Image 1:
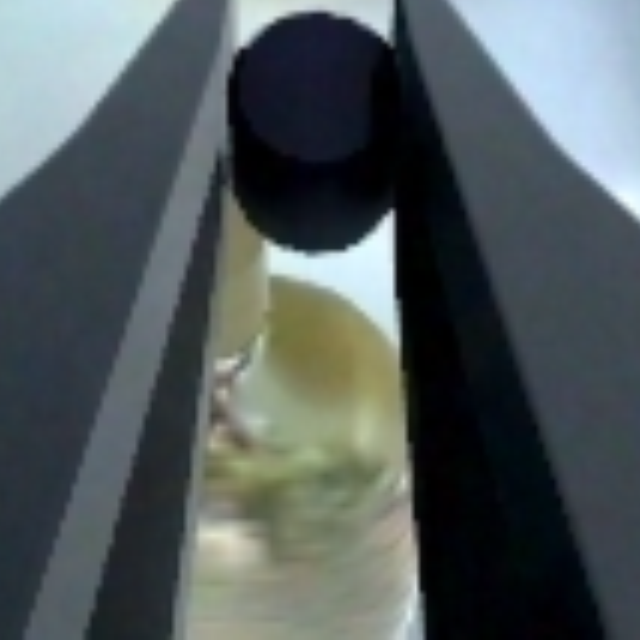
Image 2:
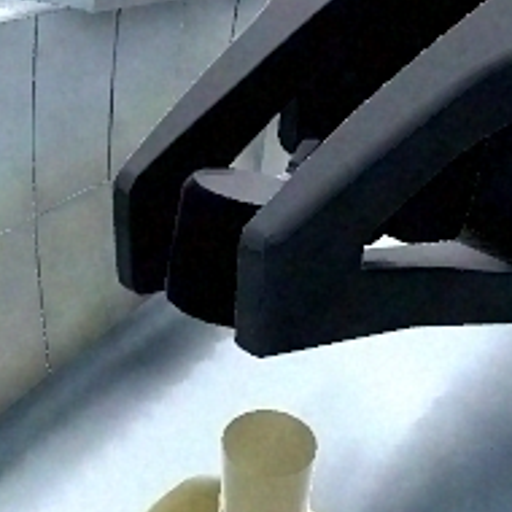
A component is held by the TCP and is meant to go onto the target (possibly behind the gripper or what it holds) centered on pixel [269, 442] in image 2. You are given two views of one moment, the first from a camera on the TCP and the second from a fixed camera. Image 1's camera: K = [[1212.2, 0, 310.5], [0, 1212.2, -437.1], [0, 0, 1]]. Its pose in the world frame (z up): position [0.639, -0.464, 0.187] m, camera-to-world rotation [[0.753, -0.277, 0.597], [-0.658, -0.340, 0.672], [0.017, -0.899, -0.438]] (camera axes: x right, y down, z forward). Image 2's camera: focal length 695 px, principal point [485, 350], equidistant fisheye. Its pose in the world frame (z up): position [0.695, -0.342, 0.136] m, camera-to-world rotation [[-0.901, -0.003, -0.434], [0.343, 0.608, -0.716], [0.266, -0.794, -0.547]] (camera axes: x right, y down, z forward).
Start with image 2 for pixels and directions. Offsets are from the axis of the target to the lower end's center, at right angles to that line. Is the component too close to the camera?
No.

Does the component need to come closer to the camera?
Yes.
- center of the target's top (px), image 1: [208, 227]
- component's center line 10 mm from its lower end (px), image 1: [316, 108]

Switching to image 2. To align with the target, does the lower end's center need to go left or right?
right

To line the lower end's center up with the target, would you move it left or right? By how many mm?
6.3 mm right
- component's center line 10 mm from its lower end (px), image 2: [244, 220]

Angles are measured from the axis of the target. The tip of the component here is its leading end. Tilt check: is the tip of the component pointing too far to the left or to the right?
left
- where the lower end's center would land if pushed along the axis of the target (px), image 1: [312, 266]

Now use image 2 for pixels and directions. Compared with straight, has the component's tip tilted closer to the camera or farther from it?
Closer to the camera.

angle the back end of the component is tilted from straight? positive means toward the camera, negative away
-9°
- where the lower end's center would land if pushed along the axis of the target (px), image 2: [221, 390]
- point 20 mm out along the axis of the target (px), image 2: [285, 299]
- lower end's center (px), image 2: [227, 301]
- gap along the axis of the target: 13.4 mm
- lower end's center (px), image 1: [314, 168]

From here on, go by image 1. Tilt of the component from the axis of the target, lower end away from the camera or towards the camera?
away

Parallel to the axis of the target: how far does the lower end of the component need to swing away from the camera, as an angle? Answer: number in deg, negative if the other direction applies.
-11
